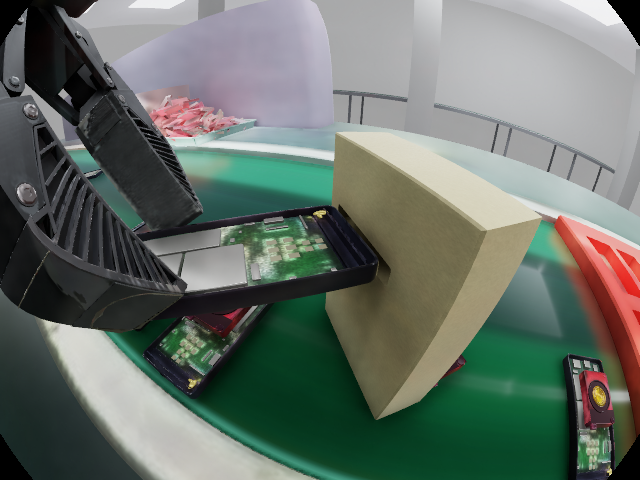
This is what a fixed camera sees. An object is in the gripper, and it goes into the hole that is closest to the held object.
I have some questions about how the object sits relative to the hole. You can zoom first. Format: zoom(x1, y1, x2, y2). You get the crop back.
zoom(120, 110, 460, 450)
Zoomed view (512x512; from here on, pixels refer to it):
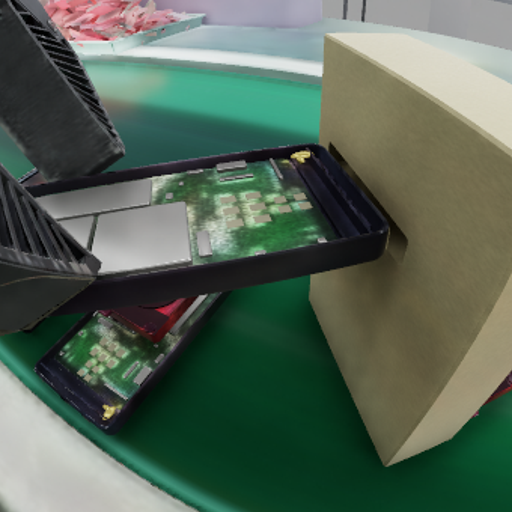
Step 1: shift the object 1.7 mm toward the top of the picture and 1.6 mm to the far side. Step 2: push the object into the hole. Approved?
No. That move goes the wrong way. Roll the object 3° clockwise, as seen from its tail end. Move the object 1.7 mm toward the bottom of the picture and 1.6 mm to the far side. Then slide it straight in.
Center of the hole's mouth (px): (360, 195)
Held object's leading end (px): (351, 190)
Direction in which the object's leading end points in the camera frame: [0.95, -0.15, 0.26]
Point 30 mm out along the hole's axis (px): (255, 212)
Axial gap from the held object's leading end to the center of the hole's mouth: 3.3 mm
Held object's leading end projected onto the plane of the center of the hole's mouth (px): (361, 188)
